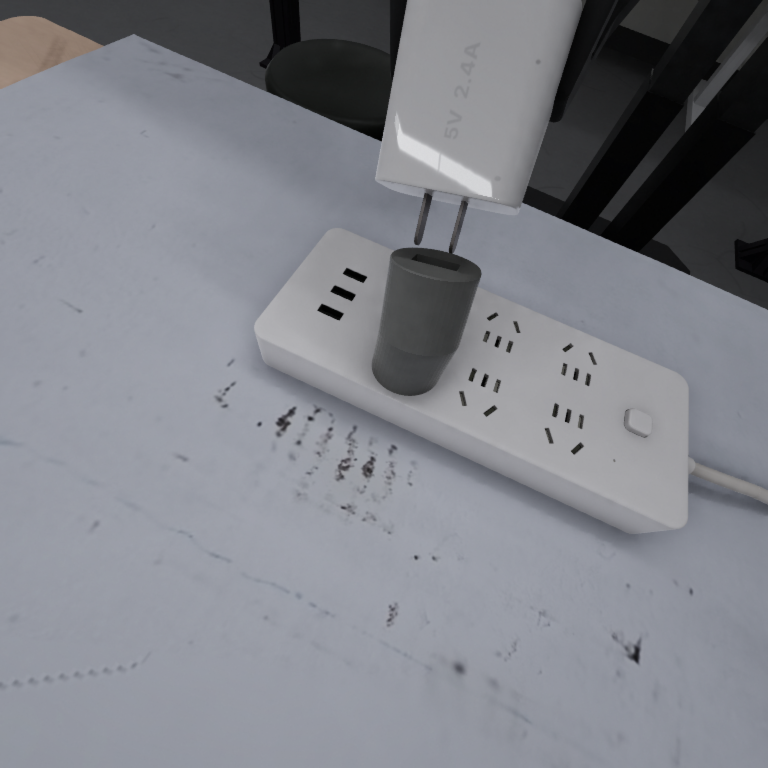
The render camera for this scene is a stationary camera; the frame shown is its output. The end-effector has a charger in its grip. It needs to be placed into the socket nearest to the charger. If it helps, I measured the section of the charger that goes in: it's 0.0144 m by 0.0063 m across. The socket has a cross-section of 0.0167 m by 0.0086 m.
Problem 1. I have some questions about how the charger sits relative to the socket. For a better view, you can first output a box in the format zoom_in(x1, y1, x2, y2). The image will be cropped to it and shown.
zoom_in(300, 90, 530, 320)
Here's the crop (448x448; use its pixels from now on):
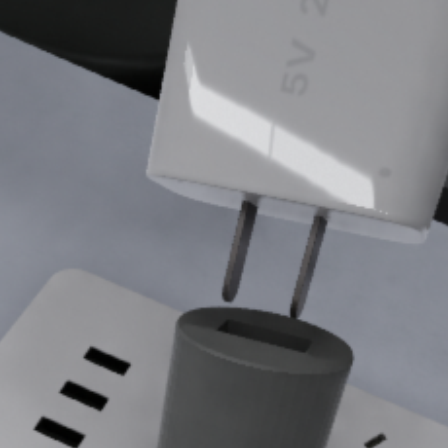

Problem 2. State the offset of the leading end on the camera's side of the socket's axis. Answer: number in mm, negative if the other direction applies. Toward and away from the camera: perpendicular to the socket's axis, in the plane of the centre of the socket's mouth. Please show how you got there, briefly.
Leading end at (260, 310), socket at (265, 335)
Gap along the axis ≈ 3.3 mm
Pushed straight in, it lands at (256, 327)
Its miss has a component of 5.9 px further from the camera
Scale that way ≈ 1.58 px/mm
Offset = 5.9 / 1.58 = 3.7 mm
=> -3.7

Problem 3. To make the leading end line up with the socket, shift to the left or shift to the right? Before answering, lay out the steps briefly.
Leading end at (260, 310), socket at (265, 335)
Gap along the axis ≈ 3.3 mm
Pushed straight in, it lands at (256, 327)
Its miss has a component of 10.5 px to the left
Scale that way ≈ 5.39 px/mm
Offset = 10.5 / 5.39 = 1.9 mm
=> right

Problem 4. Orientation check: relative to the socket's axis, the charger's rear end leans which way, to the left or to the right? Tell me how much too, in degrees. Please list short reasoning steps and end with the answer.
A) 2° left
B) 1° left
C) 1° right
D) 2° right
Leading end at (260, 310)
30 mm back along its center line: (307, 124)
If it were straight, that would be at (302, 119)
The difference has a component of 5.5 px to the right
At about 6.09 px/mm, that's 5.5 / 6.09 = 0.9 mm
Its rear end leans asin(0.9 / 30) = 2° that way, so its leading end points to the left
=> D

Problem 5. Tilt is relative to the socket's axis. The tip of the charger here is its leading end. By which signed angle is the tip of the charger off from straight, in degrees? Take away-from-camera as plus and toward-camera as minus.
-13°

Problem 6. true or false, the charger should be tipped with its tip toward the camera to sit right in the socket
false

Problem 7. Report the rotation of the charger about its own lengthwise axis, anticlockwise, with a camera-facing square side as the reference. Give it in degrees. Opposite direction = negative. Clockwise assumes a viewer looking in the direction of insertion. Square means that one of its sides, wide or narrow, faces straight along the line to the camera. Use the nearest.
-14

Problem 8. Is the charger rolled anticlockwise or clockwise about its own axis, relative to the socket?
clockwise

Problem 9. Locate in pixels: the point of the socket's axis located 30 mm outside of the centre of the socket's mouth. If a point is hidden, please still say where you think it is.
(308, 147)

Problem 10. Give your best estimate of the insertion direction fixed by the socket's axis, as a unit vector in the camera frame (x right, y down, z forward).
[-0.14, 0.80, 0.59]
